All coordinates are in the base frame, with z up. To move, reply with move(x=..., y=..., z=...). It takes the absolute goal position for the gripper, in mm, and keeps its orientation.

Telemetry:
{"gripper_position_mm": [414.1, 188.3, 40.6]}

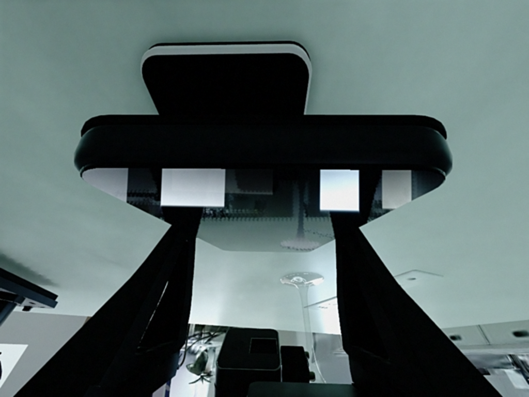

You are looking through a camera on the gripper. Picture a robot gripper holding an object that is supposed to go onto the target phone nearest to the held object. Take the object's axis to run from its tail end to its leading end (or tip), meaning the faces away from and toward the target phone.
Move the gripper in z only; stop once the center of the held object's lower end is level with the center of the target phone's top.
move(x=414.1, y=188.3, z=14.1)
